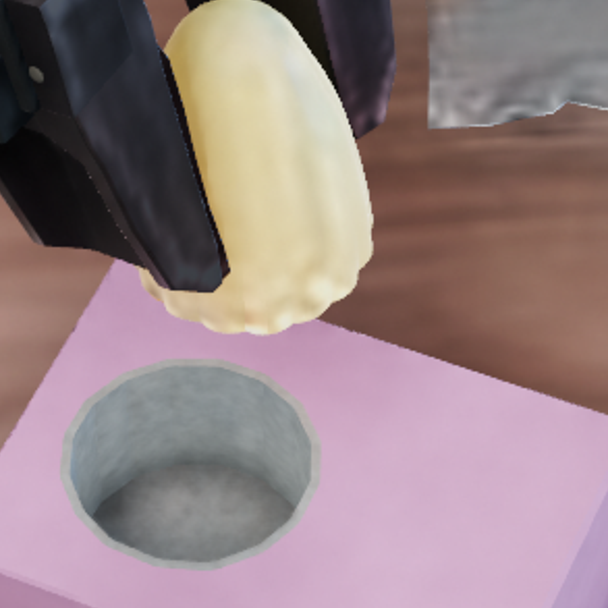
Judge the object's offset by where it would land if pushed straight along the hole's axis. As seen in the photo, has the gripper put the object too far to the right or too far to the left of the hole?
It has put it too far to the right.
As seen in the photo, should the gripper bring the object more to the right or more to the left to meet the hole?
It should bring it more to the left.
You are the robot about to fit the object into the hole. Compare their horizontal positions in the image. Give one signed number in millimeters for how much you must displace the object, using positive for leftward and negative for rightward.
+9 mm
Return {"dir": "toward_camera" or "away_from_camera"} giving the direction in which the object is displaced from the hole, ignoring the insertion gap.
{"dir": "away_from_camera"}
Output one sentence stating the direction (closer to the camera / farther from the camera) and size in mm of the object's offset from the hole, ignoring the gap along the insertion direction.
The object is 12 mm farther from the camera.
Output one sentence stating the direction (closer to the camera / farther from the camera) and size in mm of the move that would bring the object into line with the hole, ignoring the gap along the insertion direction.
Move it 12 mm closer to the camera.
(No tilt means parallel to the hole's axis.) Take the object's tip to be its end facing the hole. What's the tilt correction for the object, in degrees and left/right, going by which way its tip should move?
3° left
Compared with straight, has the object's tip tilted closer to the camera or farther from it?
Closer to the camera.
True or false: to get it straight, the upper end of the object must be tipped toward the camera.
True
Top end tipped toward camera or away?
away
